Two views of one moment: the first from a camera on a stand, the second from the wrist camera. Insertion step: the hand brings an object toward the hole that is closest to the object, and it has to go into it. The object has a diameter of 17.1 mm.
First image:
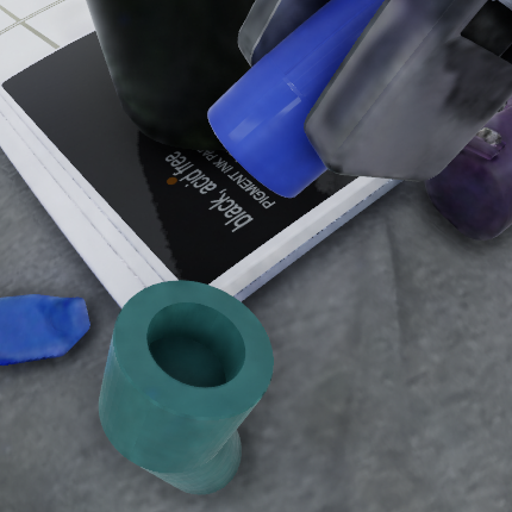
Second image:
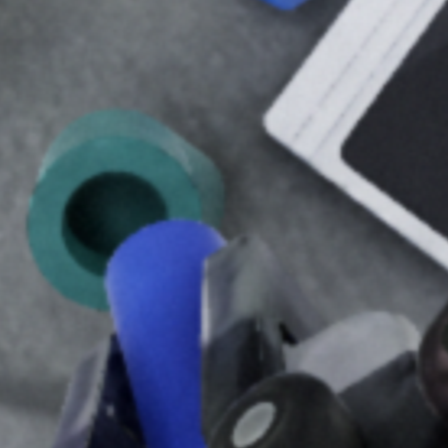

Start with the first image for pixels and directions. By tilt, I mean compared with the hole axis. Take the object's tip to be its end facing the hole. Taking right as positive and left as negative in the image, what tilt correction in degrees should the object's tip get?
21°
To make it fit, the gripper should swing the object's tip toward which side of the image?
Right
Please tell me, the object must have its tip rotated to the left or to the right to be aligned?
To the right.
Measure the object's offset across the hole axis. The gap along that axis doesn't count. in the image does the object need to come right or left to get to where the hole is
right
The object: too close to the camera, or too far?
Too far
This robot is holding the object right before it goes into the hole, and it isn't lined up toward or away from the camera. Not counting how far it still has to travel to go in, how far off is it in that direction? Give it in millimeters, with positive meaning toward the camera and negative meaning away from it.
-7 mm
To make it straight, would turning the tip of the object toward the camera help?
No
